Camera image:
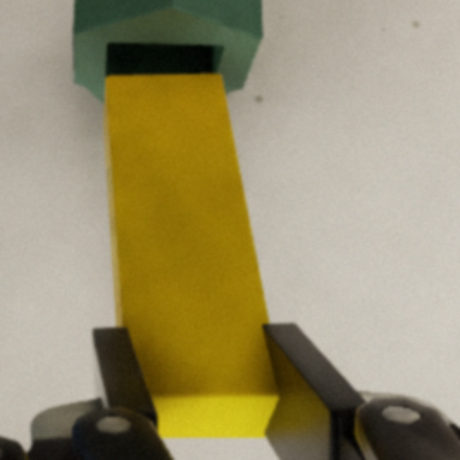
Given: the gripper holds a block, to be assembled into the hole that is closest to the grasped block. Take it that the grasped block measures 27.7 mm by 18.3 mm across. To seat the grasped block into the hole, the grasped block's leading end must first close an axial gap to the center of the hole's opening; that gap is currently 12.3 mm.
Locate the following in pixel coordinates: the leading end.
[160, 99]

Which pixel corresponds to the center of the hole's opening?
[162, 63]

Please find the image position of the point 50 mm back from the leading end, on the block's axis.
[181, 270]

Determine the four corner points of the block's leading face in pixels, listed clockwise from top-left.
[105, 73], [221, 71], [212, 123], [102, 125]

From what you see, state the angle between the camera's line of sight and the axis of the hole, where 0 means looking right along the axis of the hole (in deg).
61 degrees

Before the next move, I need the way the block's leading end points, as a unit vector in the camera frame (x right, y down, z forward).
[0.01, -0.76, 0.65]

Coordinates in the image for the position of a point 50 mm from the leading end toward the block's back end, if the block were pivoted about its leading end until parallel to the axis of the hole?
[158, 298]

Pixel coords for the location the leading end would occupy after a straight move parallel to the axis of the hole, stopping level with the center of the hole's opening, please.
[160, 56]

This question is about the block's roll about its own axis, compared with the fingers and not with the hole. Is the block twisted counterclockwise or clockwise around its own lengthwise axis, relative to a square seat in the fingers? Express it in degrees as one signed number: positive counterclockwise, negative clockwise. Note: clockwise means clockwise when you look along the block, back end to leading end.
1

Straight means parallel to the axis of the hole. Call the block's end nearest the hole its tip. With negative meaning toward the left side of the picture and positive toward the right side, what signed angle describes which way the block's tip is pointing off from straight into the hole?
-5°

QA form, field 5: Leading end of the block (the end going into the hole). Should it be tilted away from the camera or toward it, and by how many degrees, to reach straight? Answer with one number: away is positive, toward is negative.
-17°

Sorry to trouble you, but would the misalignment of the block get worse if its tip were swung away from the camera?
Yes

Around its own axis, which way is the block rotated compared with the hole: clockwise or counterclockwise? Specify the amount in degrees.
0 degrees

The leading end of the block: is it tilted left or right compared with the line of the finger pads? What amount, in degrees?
Right, 3 degrees

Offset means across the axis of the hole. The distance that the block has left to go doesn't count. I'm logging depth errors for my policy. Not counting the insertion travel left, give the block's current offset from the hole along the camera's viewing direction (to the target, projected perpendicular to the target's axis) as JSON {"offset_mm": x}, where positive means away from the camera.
{"offset_mm": -3.6}
